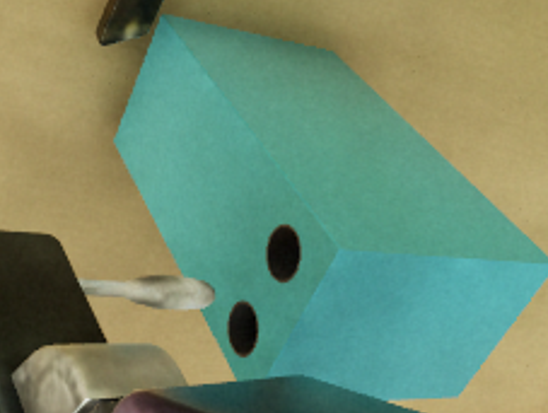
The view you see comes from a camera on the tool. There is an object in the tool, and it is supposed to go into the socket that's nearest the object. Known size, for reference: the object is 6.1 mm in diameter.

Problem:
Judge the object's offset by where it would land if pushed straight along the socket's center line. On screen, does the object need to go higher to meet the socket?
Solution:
No
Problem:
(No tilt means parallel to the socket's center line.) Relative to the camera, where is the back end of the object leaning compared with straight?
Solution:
Toward the camera
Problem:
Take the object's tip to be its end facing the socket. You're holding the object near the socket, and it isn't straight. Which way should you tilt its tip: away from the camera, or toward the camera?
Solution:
toward
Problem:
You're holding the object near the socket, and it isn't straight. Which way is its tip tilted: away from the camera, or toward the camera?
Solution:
away
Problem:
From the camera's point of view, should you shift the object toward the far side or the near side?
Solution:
The near side
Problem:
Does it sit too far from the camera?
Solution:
Yes.
